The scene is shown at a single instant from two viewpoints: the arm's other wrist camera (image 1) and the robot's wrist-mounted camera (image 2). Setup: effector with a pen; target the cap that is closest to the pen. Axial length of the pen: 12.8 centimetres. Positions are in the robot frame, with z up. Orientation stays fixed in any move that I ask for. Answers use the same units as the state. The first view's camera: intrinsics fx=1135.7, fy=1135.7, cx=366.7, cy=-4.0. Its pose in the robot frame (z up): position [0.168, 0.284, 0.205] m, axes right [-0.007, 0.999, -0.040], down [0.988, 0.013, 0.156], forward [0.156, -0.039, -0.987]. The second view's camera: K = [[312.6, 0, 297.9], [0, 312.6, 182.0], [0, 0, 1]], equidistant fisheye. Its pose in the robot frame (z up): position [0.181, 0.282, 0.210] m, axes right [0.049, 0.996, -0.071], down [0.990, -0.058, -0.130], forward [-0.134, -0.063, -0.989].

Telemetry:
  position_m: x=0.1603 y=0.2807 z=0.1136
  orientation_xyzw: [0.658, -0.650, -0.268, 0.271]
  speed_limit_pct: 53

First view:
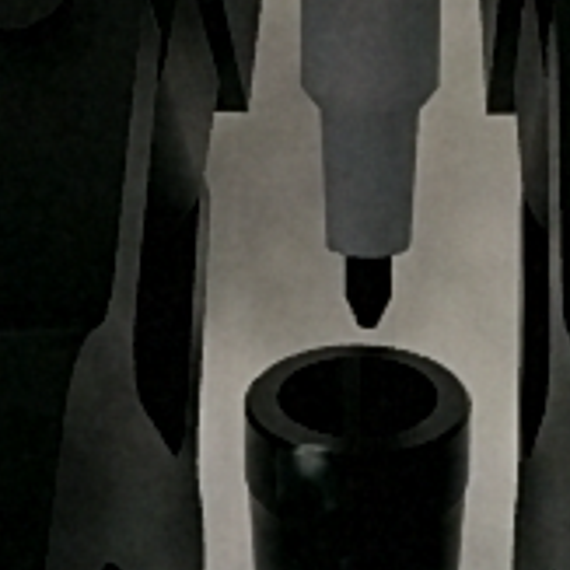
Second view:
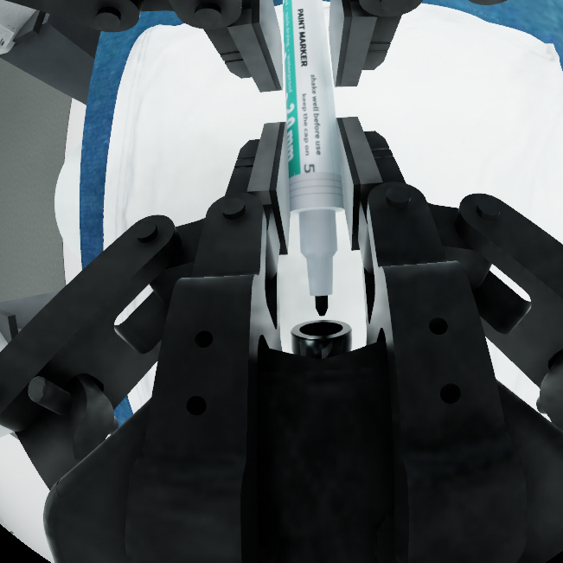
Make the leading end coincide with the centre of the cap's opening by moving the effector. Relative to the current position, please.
x=0.0006 y=-0.0003 z=0.0097
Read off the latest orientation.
[0.658, -0.650, -0.268, 0.271]
